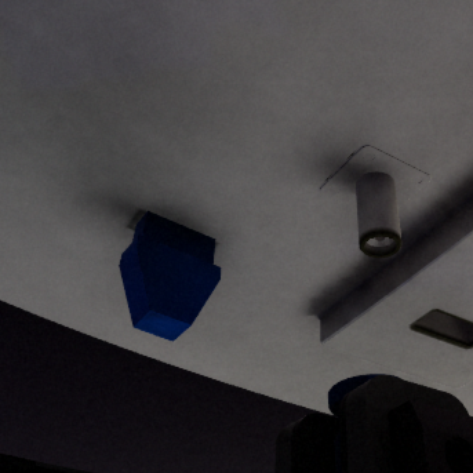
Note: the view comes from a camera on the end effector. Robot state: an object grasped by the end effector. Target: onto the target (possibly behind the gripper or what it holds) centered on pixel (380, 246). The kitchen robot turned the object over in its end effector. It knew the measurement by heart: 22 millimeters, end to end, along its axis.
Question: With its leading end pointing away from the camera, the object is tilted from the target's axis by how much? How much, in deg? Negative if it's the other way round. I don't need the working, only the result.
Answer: -3
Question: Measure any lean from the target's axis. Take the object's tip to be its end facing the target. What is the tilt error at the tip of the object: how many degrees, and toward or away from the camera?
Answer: 3° toward the camera
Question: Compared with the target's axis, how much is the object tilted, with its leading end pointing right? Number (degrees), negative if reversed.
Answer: -3
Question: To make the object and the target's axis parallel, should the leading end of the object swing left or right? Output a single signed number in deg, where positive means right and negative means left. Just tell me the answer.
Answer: 3
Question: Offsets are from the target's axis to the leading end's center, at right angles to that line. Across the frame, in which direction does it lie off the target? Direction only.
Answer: left
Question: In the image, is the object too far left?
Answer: Yes
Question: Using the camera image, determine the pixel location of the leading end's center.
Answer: (368, 389)
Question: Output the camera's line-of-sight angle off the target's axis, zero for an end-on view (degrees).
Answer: 52°
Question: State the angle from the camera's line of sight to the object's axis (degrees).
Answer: 67°
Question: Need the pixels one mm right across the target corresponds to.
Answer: 5.1
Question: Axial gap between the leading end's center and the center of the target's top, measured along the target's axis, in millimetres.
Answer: 31.0 mm
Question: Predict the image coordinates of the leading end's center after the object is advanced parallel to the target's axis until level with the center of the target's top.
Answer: (362, 247)
